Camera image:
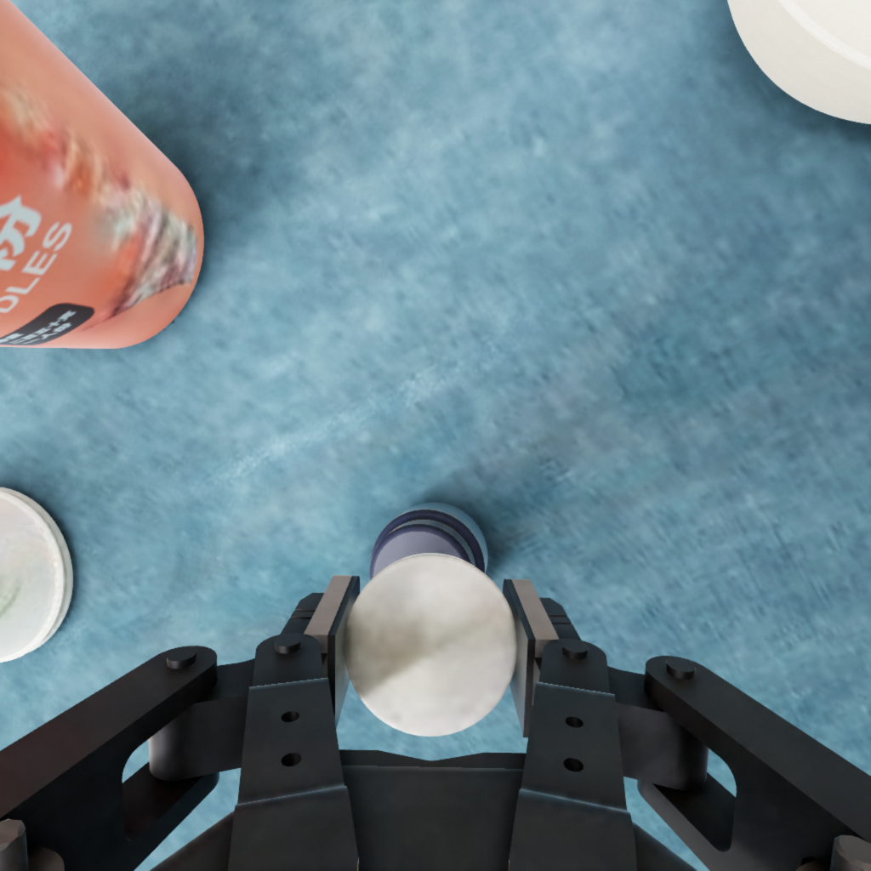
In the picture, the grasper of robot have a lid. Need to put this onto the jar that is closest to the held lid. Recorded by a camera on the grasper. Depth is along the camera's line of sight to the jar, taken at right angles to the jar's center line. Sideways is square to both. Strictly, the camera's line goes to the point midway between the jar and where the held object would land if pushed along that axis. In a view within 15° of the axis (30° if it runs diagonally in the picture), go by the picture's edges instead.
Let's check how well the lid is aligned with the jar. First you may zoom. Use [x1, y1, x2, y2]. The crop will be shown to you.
[270, 360, 630, 720]
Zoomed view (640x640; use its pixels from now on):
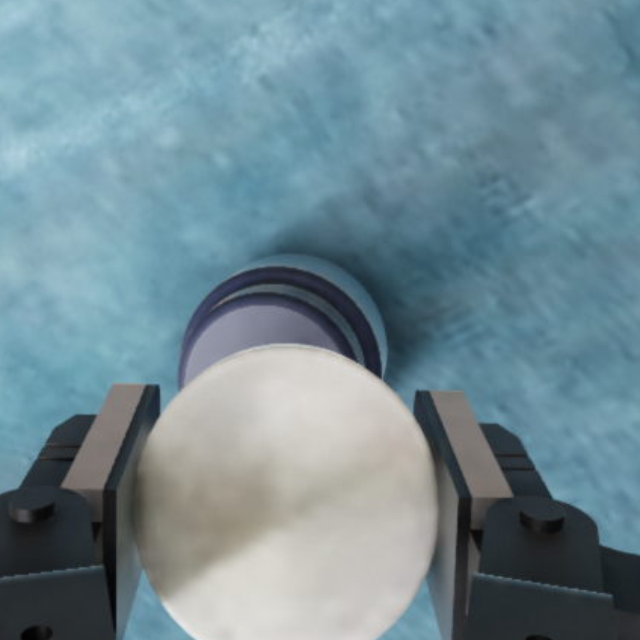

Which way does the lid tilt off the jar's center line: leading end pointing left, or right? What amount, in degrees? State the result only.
left, 3.0°

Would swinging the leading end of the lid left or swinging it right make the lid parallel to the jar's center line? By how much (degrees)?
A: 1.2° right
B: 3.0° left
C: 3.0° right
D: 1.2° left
C

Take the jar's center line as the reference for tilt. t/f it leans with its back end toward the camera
true

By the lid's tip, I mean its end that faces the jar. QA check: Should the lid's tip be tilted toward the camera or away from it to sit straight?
The tip should be tilted 15.4° toward the camera.

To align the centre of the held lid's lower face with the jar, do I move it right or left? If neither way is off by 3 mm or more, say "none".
left

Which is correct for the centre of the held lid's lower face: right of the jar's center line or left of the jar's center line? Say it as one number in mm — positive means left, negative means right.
-10.4

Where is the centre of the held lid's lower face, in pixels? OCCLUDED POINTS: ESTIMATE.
[286, 488]

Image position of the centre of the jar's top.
[265, 388]

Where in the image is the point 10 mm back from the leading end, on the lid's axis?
[286, 501]

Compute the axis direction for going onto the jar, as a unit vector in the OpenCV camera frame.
[0.16, -0.04, 0.99]

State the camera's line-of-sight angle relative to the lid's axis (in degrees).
9.4°

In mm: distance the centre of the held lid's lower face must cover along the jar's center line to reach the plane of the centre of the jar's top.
38.8 mm

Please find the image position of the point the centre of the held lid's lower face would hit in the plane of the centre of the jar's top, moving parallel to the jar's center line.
[322, 405]

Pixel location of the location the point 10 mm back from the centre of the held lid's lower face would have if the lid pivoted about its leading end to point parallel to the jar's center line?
[273, 517]

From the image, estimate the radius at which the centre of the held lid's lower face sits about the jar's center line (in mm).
10.7 mm
